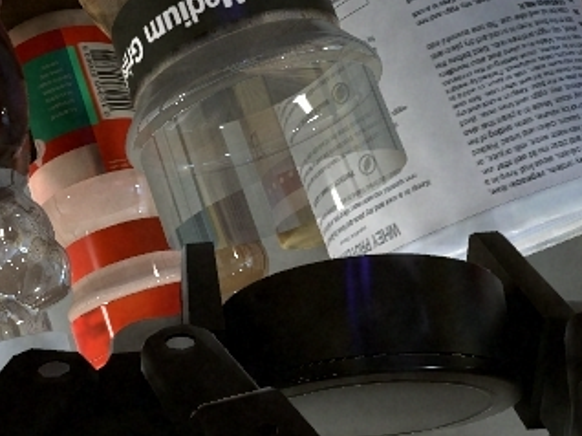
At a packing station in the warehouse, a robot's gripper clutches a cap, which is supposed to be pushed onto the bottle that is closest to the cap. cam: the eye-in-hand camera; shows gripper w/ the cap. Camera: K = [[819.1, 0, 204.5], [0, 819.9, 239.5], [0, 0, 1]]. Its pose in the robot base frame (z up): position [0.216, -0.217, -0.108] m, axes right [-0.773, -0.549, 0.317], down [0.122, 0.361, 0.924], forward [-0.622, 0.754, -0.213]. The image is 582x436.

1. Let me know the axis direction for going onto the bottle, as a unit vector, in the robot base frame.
[0.00, 0.00, -1.00]
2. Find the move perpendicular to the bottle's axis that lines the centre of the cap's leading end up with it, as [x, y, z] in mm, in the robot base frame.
[5.3, 2.3, 0.0]
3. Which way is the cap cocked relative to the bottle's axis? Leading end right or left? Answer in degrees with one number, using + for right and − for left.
13
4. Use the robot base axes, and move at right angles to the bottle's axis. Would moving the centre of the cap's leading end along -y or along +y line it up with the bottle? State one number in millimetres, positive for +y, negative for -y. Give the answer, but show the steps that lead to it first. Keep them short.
Move right ≈ -5.3 mm, along [-0.68, -0.73, 0.00]
Move farther from the camera ≈ -2.3 mm, along [-0.73, 0.68, 0.00]
y: -5.3 × -0.73 + -2.3 × 0.68 = 2.3 mm
Answer: 2.3
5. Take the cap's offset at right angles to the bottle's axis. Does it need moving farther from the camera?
No.
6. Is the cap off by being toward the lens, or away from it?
Away from the lens, 2.3 mm.
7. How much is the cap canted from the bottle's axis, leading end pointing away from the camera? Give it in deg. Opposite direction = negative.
16
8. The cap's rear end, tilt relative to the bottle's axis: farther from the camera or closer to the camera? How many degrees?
Closer, 16°
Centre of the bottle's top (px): (257, 124)
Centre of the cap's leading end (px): (356, 310)
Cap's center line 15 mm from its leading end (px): (367, 389)
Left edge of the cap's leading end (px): (221, 328)
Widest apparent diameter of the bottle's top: 271 px
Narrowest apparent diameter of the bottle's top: 88 px
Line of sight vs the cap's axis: 70°
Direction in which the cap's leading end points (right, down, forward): [-0.04, -0.90, 0.43]
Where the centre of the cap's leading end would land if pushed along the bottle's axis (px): (283, 117)
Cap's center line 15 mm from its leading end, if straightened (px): (386, 388)
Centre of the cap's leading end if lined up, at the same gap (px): (329, 319)
